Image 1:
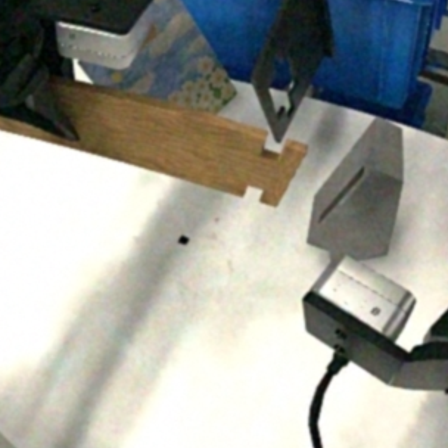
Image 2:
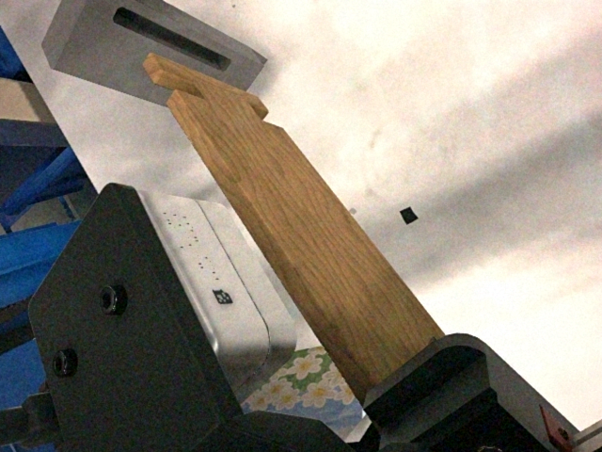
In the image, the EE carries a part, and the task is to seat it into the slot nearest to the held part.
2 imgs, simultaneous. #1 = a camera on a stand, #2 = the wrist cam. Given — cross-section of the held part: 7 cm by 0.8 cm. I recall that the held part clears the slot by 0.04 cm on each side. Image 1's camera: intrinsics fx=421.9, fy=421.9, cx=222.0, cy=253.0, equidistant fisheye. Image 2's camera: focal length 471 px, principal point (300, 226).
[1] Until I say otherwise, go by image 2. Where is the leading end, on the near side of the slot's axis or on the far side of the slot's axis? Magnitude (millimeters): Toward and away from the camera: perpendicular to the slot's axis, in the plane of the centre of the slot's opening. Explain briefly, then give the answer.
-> Image 2: leading end at (205, 82), slot at (178, 42)
Image 1: leading end at (291, 179), slot at (339, 197)
Let g be the gap along the axis, d the offset away from image 2's camera, and s the offset to the right in image 2
s ≈ 0.8 mm
In image 2 it looks 21.0 mm out along the axis: 0.6 g + 0.8 d = 21.0
In image 1 it looks 35.0 mm out along the axis: 0.95 g + 0.3 d - 0.06 s = 35.0
Solving: g = 37.5 mm, d = -1.9 mm
So: near side, 1.9 mm
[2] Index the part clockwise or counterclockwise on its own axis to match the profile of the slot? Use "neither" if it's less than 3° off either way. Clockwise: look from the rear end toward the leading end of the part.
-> neither
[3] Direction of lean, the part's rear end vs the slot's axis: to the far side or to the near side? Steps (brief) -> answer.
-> If it were straight, the part would be seen about 42° from end-on
It's seen about 45° from end-on
Its rear end leans 45 - 42 = 3° to the far side, so its leading end points to the near side
So: far side
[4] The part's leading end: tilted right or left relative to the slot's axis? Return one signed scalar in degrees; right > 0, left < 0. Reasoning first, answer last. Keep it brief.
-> Leading end at (205, 82)
50 mm back along its center line: (256, 151)
If it were straight, that would be at (251, 150)
The difference has a component of 3.9 px right
At about 2.3 px/mm, that's 3.9 / 2.3 = 1.7 mm
Its rear end leans asin(1.7 / 50) = 2° that way, so its leading end points left
So: -2
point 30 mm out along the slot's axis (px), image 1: (300, 182)
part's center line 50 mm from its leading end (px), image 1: (220, 157)
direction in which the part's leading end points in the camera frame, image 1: [0.96, 0.29, 0.04]
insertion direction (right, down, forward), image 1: [0.94, 0.32, 0.10]
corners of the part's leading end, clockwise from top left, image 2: (148, 49), (258, 95), (249, 107), (139, 65)
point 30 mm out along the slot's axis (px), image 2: (200, 76)
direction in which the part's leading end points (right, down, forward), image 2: [-0.53, -0.74, 0.42]
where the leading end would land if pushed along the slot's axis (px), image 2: (177, 39)
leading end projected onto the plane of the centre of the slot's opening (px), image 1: (340, 198)
